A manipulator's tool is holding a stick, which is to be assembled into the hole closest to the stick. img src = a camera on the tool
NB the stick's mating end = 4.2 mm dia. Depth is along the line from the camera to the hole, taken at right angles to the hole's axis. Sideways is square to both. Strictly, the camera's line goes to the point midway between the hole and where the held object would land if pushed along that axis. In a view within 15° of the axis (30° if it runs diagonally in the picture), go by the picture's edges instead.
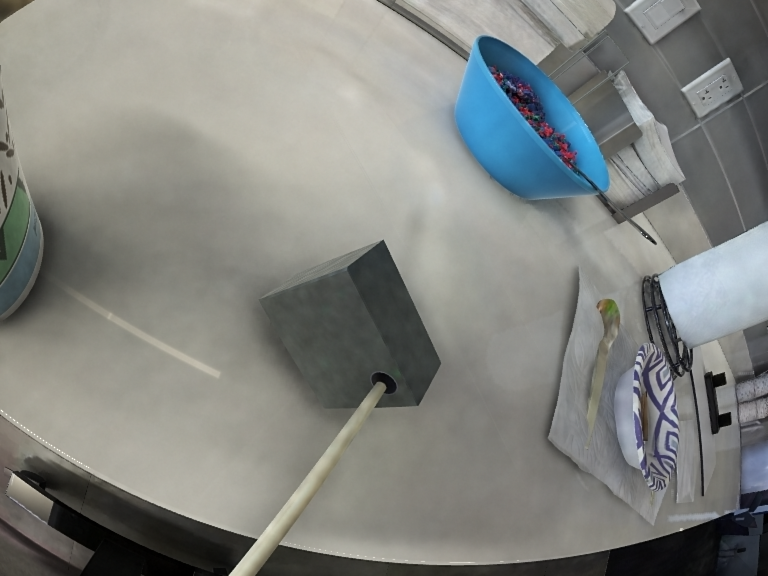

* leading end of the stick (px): [382, 384]
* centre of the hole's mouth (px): [383, 383]
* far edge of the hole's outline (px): [378, 390]
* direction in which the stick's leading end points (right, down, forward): [0.49, -0.57, 0.66]
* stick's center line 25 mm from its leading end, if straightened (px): [341, 441]
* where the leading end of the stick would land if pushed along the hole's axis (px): [383, 382]
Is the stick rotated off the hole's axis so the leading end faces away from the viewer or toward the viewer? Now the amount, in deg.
11 degrees toward
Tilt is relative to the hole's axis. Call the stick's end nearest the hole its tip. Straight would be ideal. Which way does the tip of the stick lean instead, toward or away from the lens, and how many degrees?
Toward the lens, 11°
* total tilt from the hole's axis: 11 degrees
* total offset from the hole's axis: 0.2 mm
